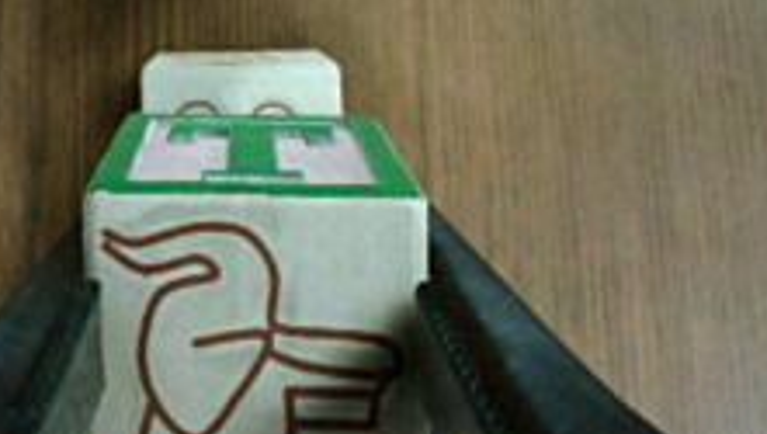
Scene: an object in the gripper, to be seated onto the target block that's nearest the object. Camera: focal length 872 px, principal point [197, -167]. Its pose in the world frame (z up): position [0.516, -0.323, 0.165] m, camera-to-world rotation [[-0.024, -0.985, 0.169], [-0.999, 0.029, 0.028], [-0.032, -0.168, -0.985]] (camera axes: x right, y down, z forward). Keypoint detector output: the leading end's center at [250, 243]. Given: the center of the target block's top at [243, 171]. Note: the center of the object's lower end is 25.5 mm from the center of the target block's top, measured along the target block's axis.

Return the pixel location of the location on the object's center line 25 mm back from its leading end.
[253, 350]
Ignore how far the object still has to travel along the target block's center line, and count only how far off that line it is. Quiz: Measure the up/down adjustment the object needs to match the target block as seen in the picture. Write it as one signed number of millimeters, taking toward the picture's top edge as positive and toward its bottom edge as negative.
+2.8 mm
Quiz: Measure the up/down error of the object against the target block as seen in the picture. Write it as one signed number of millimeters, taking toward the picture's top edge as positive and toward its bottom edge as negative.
-2.8 mm
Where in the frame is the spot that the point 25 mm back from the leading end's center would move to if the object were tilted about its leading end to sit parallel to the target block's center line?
[258, 326]
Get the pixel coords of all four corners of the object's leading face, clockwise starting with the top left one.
[127, 110], [375, 115], [378, 381], [124, 373]
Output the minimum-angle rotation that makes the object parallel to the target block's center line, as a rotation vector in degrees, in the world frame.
[1, 5, 0]
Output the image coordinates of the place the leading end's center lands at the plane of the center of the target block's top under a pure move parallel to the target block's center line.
[245, 192]
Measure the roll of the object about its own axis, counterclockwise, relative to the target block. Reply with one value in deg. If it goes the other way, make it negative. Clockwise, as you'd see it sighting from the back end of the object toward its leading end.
-2
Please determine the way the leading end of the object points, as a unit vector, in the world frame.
[0.08, -0.02, -1.00]
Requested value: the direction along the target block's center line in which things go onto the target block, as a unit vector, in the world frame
[0.00, 0.00, -1.00]
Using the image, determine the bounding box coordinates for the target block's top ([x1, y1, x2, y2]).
[138, 65, 352, 281]
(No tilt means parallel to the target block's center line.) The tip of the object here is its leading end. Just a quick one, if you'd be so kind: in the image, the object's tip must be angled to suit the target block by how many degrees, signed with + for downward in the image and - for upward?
+5°
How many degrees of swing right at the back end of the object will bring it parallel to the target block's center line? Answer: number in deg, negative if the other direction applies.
1
